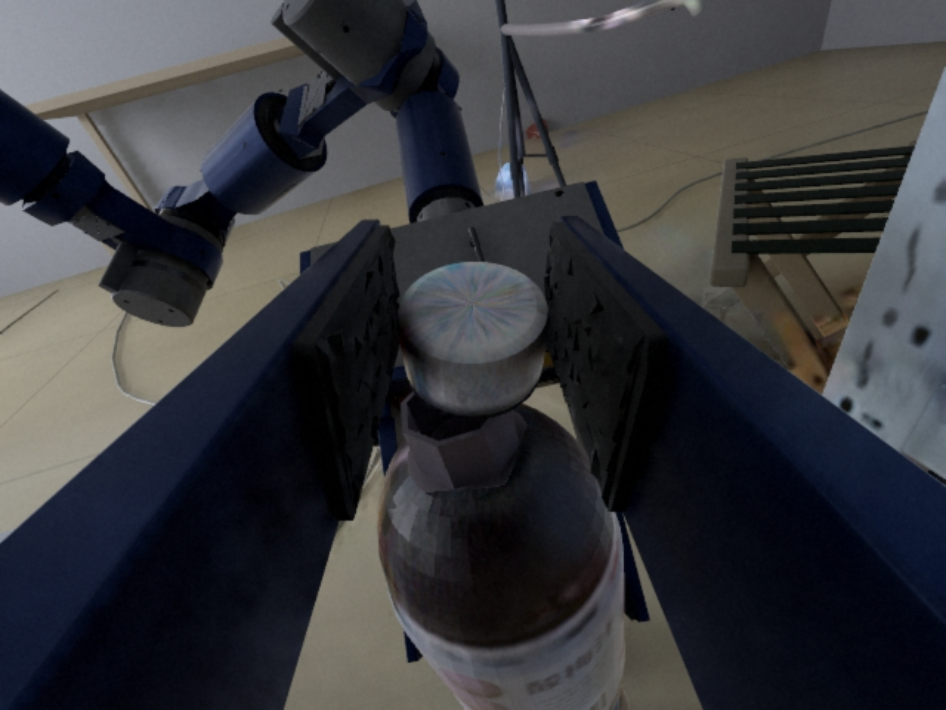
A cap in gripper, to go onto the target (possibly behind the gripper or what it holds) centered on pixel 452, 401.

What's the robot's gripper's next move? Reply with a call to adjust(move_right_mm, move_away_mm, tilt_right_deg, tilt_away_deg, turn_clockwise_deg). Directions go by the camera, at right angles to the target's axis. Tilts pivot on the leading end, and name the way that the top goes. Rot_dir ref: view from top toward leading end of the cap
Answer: adjust(-7.6, -5.3, -8, 15, 0)
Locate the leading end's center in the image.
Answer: (473,362)
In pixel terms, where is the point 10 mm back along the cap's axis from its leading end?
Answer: (472,332)
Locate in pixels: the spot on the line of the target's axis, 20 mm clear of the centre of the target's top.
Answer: (428,330)
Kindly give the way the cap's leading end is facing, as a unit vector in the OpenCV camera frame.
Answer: [0.03, 0.66, 0.75]
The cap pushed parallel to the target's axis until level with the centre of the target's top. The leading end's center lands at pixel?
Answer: (478,378)
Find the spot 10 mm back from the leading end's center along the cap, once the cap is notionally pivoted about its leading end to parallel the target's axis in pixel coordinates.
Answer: (464,327)
